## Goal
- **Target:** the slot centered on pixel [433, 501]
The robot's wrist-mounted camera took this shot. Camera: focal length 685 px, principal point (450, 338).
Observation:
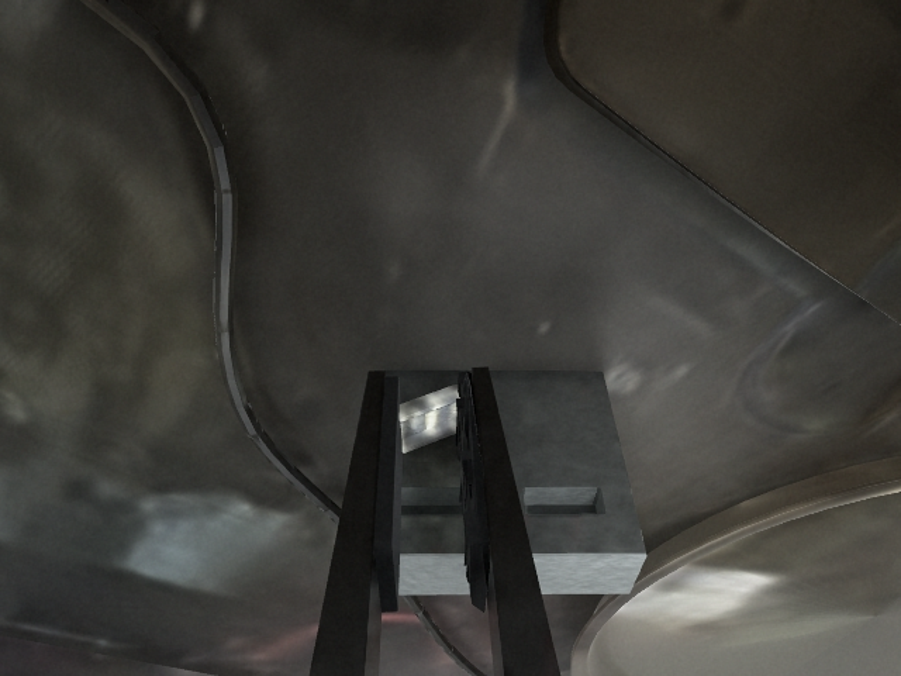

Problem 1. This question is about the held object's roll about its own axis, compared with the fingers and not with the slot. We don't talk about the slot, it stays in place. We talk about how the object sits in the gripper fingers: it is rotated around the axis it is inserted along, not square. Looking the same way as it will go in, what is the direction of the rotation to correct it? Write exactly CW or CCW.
CW
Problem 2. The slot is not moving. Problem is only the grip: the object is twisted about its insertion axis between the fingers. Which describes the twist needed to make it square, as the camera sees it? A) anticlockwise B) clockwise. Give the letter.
B
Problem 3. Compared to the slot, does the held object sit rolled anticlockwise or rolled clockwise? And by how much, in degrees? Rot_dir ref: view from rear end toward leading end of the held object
anticlockwise, 25 degrees
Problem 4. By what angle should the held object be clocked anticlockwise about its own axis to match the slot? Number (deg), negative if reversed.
-25
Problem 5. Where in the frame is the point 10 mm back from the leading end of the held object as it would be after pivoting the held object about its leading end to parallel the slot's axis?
(430, 409)
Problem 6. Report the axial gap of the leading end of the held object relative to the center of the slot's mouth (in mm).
9 mm
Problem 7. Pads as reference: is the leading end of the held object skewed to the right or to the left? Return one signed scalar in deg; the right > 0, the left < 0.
0
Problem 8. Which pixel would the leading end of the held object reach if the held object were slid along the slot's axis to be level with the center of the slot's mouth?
(430, 459)
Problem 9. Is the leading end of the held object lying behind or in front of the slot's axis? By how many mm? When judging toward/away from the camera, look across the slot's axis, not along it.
behind, 12 mm
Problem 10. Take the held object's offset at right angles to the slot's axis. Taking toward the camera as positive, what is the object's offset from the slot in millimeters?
-12 mm
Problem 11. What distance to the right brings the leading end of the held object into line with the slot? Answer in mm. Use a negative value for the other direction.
1
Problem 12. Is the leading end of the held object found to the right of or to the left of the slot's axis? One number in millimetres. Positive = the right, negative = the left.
-1
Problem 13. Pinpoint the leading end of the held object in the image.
(430, 436)
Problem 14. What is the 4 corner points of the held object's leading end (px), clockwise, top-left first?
(395, 441), (456, 418), (465, 431), (403, 455)
